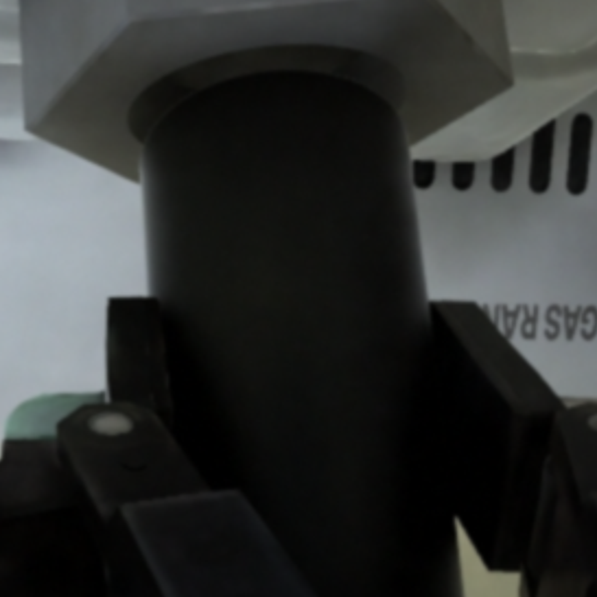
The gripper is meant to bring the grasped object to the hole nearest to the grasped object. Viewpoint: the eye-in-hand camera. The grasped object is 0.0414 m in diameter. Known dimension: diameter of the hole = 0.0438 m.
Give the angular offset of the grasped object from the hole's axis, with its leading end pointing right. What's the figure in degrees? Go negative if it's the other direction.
+0.5
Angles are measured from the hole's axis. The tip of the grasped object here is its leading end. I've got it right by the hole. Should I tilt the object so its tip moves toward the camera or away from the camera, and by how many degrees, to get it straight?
Tip toward the camera, 13.8°
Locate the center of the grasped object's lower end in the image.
(271, 149)
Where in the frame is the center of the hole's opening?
(265, 111)
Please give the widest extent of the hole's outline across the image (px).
283 px
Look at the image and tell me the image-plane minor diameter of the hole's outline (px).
115 px
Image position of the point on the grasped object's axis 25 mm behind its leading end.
(283, 289)
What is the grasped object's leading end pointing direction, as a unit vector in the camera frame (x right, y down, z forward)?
[-0.01, -0.89, 0.46]
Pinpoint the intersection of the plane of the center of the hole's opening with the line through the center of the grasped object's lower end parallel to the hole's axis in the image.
(267, 111)
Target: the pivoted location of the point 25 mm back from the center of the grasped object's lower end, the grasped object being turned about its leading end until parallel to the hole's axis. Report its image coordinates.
(285, 304)
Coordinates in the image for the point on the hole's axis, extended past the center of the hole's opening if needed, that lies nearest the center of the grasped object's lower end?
(269, 149)
